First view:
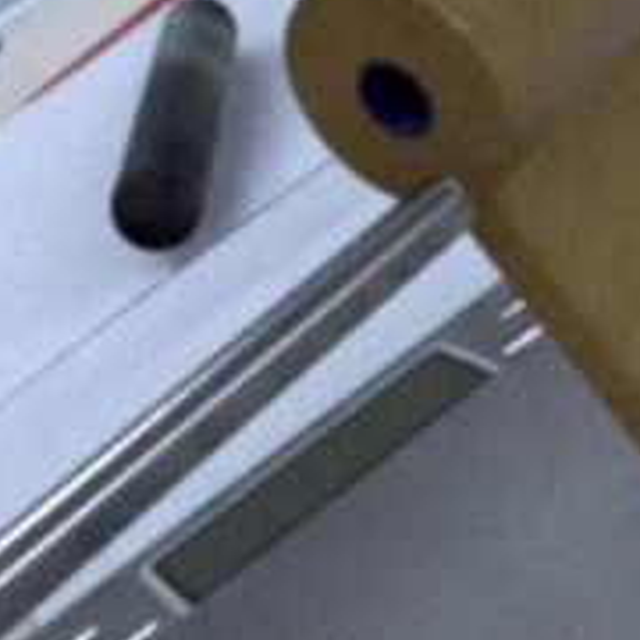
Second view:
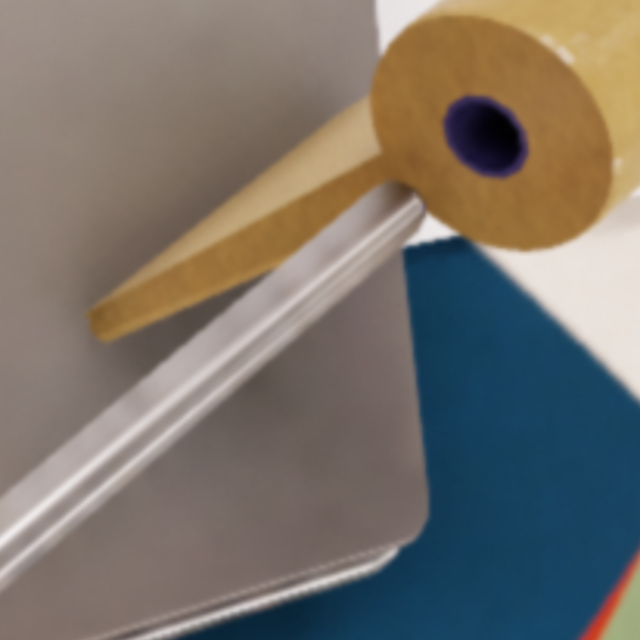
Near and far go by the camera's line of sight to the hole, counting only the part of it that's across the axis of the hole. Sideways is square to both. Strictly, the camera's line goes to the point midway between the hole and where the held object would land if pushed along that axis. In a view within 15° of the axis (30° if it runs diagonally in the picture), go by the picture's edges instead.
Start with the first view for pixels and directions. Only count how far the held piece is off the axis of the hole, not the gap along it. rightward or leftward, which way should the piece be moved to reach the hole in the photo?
leftward
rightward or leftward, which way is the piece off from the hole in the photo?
rightward
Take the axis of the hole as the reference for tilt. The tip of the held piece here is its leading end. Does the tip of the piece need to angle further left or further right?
Further left
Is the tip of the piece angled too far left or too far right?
Too far right
